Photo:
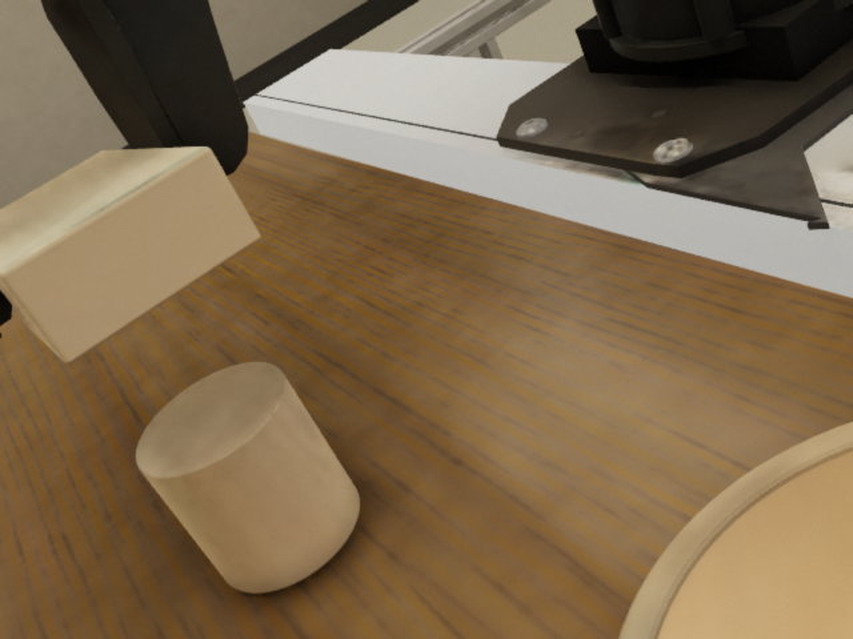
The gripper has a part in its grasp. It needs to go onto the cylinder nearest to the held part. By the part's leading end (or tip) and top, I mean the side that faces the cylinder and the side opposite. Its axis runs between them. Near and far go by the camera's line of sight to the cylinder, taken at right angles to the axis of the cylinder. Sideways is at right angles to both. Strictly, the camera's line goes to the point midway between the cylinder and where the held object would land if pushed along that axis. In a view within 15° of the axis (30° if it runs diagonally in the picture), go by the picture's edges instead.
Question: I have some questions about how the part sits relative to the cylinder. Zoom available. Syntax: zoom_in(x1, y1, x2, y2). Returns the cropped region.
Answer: zoom_in(0, 130, 480, 610)
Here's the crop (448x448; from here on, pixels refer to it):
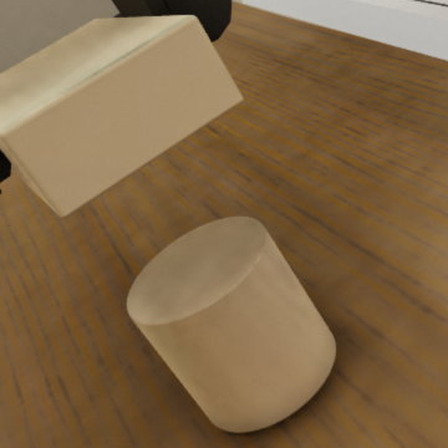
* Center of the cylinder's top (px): (195, 266)
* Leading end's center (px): (108, 135)
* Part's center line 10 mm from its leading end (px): (74, 84)
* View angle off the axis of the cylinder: 63°
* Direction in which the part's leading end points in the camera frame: [0.43, 0.81, 0.39]
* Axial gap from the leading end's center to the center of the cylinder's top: 30.4 mm
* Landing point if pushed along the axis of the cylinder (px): (199, 268)
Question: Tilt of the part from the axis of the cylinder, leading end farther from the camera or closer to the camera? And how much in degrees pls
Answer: 5° closer
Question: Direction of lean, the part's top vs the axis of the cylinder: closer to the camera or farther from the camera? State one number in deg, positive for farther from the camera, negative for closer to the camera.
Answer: 5
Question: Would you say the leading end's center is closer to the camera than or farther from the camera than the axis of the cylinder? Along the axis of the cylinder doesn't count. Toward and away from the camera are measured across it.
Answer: Closer
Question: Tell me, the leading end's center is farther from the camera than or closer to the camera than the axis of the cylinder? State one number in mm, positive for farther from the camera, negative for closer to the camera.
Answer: -1.8
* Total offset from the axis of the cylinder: 1.8 mm
